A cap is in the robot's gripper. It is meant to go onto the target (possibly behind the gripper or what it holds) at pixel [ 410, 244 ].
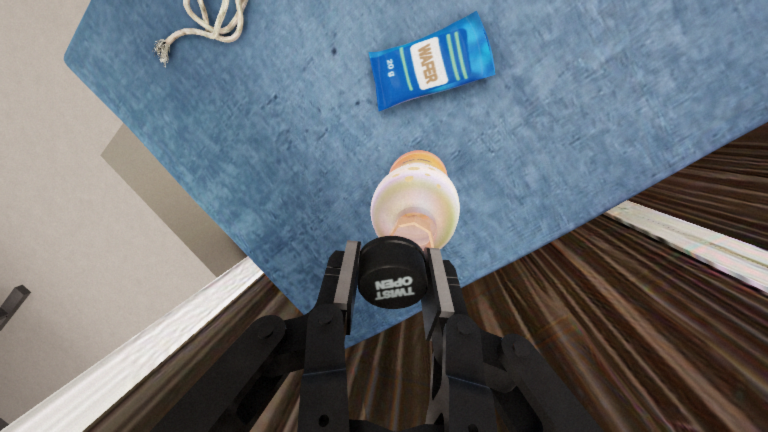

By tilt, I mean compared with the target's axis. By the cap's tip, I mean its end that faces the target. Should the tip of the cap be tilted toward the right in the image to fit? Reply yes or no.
yes
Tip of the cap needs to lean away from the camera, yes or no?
Yes
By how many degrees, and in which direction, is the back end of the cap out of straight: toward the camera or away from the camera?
17°, away from the camera
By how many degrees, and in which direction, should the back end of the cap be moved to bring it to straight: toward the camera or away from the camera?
17°, toward the camera
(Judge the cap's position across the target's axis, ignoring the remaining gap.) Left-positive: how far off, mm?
7.9 mm
